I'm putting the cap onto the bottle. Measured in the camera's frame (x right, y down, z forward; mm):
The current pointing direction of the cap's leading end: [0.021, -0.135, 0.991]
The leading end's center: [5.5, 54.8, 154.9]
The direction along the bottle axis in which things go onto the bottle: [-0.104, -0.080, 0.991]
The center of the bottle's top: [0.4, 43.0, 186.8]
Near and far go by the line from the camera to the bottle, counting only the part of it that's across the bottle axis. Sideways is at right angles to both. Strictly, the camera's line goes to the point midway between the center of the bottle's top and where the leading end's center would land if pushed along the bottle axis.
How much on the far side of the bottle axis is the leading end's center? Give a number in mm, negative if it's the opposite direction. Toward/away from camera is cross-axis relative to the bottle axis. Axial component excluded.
9.2
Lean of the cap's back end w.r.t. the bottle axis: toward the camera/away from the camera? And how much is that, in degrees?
Away, 1°
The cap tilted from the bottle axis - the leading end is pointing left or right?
Right
